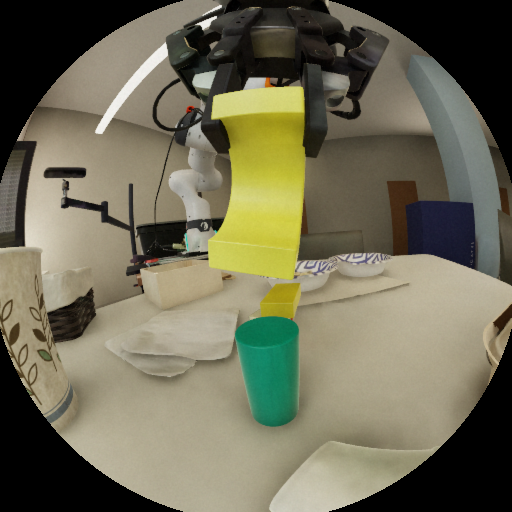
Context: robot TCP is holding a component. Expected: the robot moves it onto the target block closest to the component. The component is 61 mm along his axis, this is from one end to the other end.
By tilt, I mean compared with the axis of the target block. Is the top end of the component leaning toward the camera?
Yes

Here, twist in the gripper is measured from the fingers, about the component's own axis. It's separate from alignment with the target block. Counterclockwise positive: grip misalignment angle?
-7.4°

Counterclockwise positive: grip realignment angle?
+7.4°

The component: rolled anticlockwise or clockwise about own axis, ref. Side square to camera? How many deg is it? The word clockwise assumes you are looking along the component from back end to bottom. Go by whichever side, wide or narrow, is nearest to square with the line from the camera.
13.8° clockwise

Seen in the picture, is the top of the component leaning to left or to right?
right

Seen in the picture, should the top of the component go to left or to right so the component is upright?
left

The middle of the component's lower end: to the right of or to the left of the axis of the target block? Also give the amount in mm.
0 mm

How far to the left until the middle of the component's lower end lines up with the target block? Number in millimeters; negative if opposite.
0

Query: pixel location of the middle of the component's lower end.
(259, 260)

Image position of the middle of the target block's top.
(266, 329)

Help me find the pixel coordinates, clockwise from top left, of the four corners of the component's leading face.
(208, 267), (238, 246), (298, 253), (293, 281)

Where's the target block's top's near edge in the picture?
(268, 347)

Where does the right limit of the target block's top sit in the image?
(298, 325)

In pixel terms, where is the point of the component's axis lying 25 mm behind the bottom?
(262, 195)

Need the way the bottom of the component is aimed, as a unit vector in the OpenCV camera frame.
[-0.04, 0.95, 0.32]

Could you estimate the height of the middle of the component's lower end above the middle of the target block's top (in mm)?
31
